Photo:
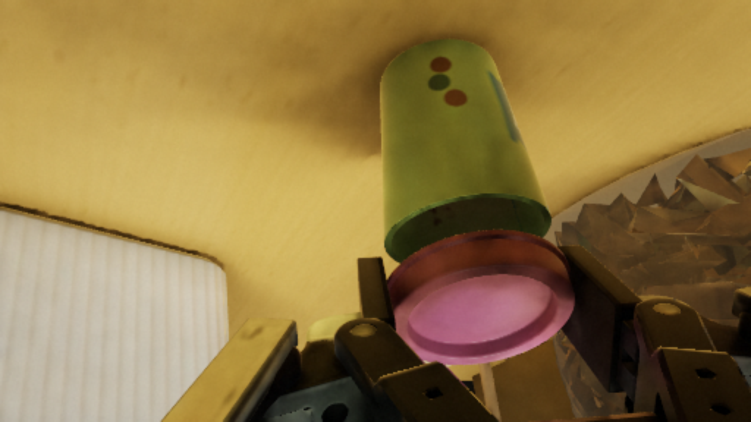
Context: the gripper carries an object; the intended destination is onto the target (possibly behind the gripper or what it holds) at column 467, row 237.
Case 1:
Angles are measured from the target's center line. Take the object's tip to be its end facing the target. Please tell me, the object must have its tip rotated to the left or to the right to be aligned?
To the right.

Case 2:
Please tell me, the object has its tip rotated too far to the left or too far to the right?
Too far to the left.

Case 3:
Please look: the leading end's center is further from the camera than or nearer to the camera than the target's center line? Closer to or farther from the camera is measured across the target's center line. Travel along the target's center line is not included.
further

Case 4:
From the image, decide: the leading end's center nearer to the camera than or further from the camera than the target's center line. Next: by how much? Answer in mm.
3.1 mm further

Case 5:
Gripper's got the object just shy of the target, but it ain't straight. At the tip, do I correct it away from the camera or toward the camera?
Toward

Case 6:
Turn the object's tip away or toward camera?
toward

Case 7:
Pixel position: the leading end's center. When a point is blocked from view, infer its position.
(474, 289)

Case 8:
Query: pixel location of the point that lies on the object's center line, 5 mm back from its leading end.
(478, 306)

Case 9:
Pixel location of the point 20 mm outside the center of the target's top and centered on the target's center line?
(480, 307)

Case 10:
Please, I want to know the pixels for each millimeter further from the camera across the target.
1.6

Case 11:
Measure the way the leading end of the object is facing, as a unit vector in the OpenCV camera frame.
[-0.09, -0.74, 0.67]

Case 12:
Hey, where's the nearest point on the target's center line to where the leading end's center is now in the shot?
(476, 285)

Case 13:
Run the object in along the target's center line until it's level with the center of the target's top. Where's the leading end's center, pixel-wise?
(465, 242)

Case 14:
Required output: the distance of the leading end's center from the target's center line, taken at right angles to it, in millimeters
3.2
